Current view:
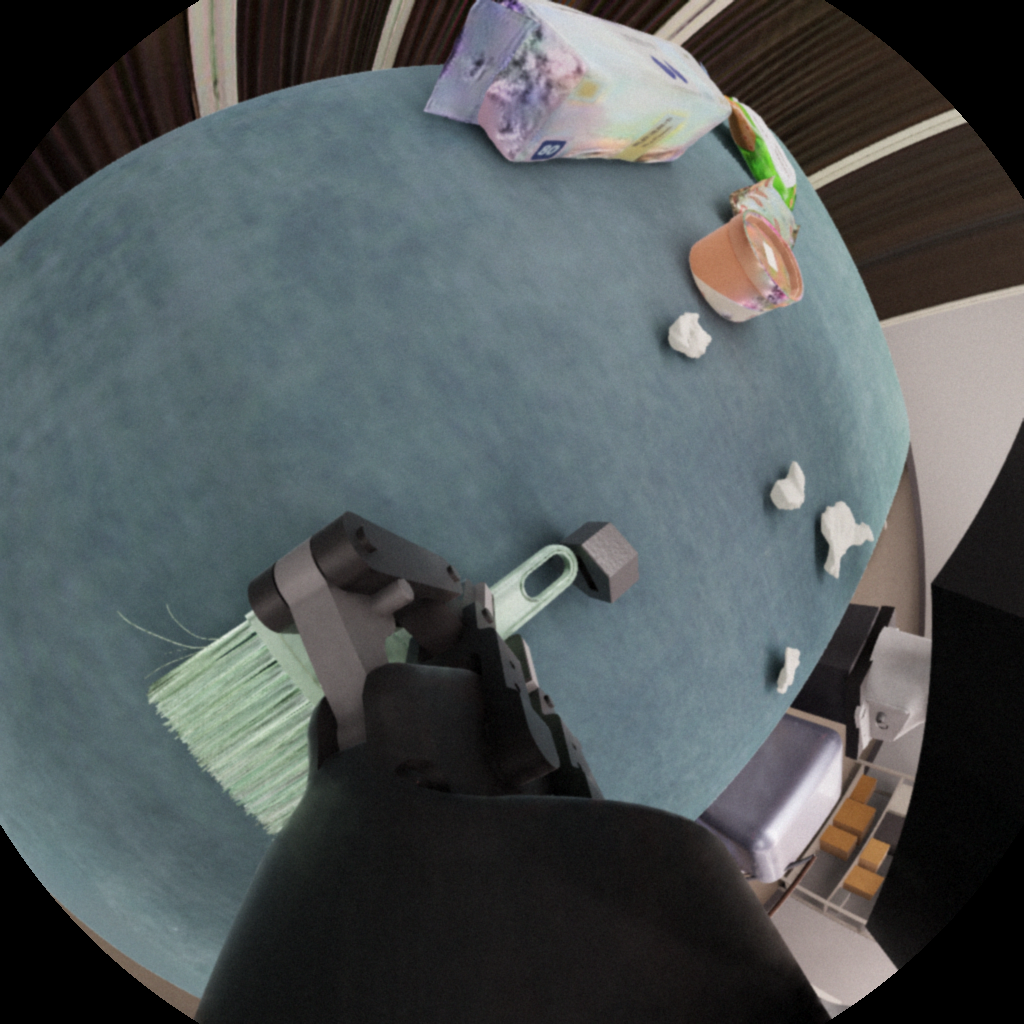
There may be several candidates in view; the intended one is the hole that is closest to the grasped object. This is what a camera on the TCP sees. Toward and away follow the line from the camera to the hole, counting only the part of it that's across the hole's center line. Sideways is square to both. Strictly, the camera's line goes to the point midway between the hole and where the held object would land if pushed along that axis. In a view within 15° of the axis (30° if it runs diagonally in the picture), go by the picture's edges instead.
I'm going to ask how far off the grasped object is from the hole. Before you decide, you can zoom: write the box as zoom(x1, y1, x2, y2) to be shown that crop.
zoom(490, 480, 660, 650)
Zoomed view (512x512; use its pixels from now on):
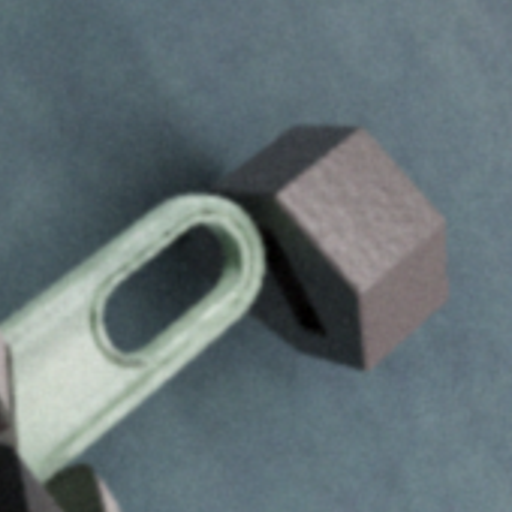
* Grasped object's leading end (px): [245, 223]
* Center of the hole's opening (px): [287, 280]
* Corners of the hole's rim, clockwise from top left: [244, 223], [270, 227], [329, 337], [302, 330]
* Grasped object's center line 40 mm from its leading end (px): [44, 384]
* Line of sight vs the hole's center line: 67 degrees
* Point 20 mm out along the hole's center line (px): [191, 357]
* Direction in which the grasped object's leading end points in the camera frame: [0.76, -0.54, 0.36]
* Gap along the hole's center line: 1.6 mm
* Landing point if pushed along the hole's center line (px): [253, 217]

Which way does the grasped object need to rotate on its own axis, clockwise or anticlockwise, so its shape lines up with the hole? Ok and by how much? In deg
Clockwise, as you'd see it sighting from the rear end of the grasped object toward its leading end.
Clockwise, 2 degrees
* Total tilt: 2 degrees
